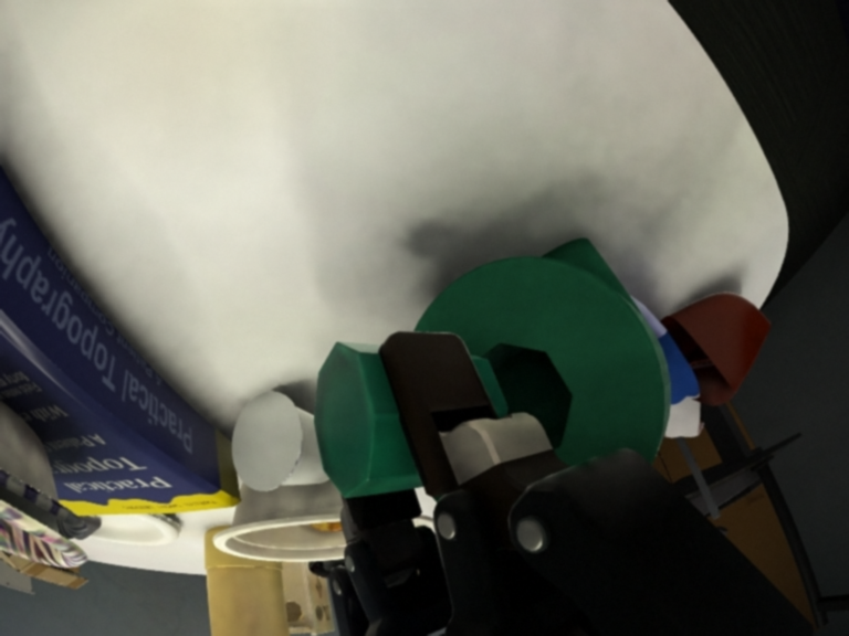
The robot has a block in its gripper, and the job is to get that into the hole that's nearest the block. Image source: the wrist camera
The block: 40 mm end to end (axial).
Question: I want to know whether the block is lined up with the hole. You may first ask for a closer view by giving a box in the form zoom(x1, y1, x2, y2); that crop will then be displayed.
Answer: zoom(240, 210, 660, 630)
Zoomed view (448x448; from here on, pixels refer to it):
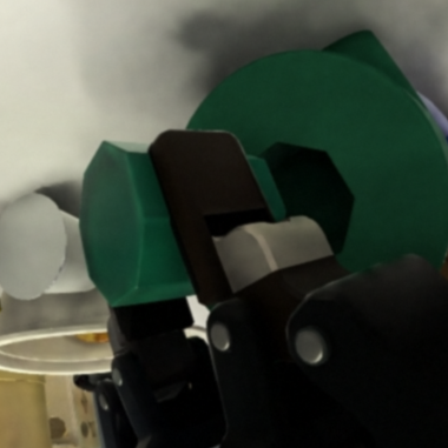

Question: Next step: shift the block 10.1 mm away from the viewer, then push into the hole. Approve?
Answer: Not yet. That move goes the wrong way. Tilt the block's back end 6° toward the bottom of the picture and 17° toward the viewer, pivoting on its leading end. Move the block 10.1 mm toward the viewer. Then slide it straight in.
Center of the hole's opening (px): (288, 208)
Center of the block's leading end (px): (236, 217)
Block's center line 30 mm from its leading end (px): (140, 221)
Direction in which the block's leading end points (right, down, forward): [0.83, 0.10, 0.55]
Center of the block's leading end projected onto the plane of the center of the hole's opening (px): (259, 213)
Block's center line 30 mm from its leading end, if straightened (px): (163, 229)
